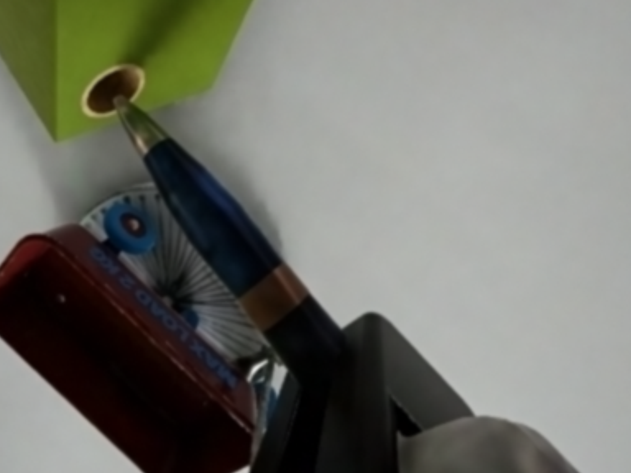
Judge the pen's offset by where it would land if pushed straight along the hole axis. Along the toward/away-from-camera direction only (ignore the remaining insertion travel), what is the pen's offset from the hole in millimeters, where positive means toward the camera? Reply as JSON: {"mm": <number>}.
{"mm": 2}
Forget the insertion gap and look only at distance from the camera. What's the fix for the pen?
Move it away from the camera.
